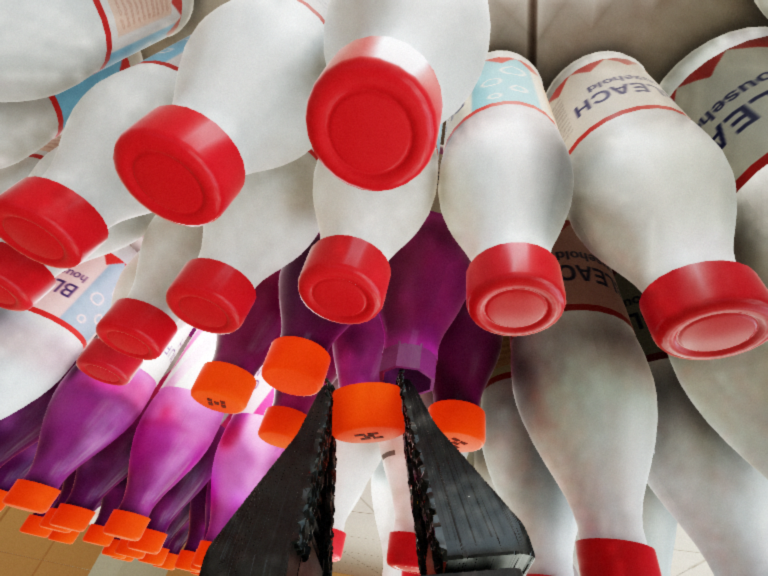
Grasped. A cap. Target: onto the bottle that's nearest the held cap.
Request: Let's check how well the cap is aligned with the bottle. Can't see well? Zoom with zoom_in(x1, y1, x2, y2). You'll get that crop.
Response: zoom_in(280, 270, 520, 510)
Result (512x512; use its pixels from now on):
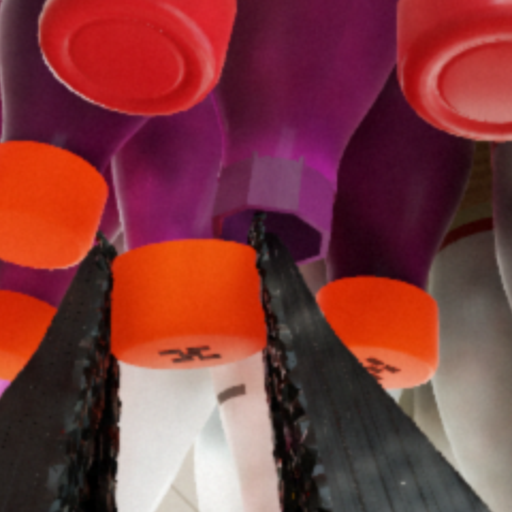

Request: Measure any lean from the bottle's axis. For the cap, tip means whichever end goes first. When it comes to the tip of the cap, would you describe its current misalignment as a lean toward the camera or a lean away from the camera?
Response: Toward

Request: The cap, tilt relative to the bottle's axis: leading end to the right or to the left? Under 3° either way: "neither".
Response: left

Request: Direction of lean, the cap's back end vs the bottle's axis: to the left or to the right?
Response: right

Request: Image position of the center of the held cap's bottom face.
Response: [186, 267]

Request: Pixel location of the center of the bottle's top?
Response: [269, 237]

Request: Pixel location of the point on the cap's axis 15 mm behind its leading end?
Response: [190, 348]

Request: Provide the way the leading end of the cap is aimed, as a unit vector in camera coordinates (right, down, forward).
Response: [-0.07, -0.83, 0.56]

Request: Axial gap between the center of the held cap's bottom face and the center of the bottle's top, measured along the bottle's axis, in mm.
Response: 8.8 mm

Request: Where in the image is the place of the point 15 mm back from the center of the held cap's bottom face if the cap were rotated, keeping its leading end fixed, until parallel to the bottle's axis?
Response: [170, 344]

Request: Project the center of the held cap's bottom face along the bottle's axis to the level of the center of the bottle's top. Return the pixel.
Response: [194, 226]

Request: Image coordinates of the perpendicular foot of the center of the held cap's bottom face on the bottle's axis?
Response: [264, 279]
